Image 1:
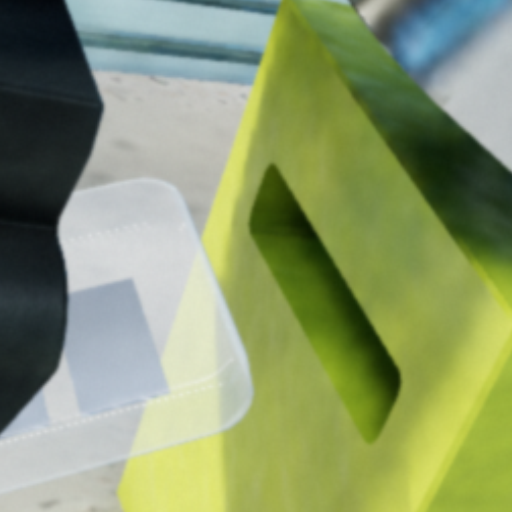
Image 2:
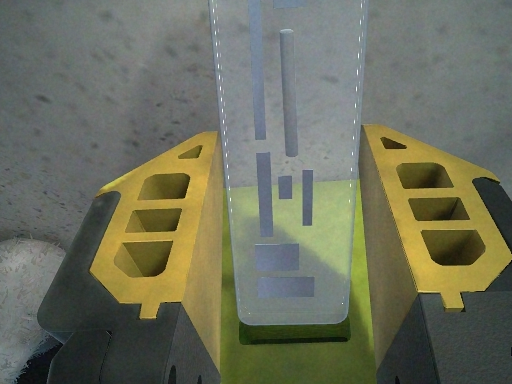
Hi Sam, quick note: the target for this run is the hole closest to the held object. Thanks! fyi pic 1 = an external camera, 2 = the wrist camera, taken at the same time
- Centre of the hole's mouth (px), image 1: (317, 295)
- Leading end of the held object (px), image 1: (217, 286)
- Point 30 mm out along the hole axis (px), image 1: (50, 283)
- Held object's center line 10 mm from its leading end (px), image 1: (124, 309)
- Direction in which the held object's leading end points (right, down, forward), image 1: [0.92, -0.27, 0.28]
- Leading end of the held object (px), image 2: (292, 318)
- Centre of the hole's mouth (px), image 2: (293, 329)
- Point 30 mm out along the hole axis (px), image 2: (287, 299)
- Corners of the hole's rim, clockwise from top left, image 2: (239, 317), (348, 313), (351, 341), (238, 345)
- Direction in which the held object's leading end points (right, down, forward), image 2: [0.05, 0.84, 0.54]
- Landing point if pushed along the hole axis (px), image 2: (295, 330)
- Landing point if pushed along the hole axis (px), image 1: (317, 291)

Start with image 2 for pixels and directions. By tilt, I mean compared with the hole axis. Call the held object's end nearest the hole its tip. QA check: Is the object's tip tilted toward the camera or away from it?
The tip is tilted 24° toward the camera.

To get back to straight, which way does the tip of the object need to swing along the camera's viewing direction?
Away from the camera

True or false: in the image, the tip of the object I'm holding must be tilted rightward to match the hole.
True

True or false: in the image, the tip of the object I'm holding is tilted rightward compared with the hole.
False

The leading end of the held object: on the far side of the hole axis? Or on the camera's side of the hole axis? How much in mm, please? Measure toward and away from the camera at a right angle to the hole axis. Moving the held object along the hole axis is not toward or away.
0.4 mm to the camera's side

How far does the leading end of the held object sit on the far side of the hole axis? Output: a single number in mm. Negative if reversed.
-0.4

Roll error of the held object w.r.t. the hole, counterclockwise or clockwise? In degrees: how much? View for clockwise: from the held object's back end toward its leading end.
1° counterclockwise

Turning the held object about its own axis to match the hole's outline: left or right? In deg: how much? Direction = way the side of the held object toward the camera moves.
1° left

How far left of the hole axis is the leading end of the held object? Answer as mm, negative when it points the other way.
-0.3

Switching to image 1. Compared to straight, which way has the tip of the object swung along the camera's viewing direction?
Toward the camera

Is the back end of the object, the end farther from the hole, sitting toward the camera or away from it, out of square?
Away from it
